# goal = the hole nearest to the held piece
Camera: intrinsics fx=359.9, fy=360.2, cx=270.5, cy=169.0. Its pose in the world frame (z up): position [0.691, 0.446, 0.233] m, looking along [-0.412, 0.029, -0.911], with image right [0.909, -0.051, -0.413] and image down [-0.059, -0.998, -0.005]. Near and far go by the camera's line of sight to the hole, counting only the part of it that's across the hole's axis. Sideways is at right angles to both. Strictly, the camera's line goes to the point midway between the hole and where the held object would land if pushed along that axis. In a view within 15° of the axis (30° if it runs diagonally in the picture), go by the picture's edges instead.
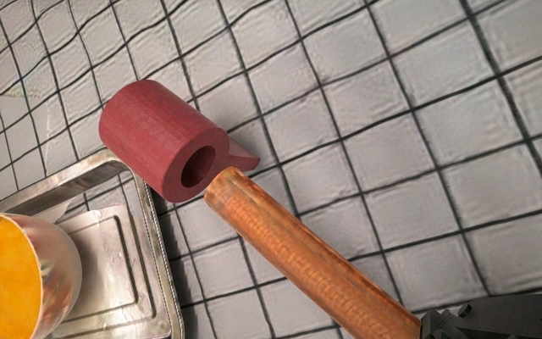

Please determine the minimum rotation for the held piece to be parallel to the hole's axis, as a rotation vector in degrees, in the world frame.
[-3, -4, 4]
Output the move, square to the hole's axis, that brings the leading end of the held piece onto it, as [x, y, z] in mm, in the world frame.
[0.1, 0.1, 0.0]
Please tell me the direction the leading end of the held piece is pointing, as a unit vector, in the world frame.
[-0.75, 0.65, 0.09]
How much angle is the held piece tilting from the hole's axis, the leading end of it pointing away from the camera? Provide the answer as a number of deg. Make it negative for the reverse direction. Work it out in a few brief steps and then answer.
If it were straight, the held piece would be seen about 65° from end-on
It's seen about 71° from end-on
Its rear end leans 71 - 65 = 6° away from the camera, so its leading end points towards the camera
Final answer: -6
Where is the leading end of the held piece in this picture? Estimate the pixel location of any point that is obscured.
[218, 183]
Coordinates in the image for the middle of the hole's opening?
[198, 167]
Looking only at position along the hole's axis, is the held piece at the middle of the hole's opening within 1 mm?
no
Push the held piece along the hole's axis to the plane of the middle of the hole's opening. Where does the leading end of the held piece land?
[198, 167]
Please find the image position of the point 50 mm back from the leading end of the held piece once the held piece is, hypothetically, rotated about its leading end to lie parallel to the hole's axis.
[291, 242]
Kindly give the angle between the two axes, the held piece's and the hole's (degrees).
6°
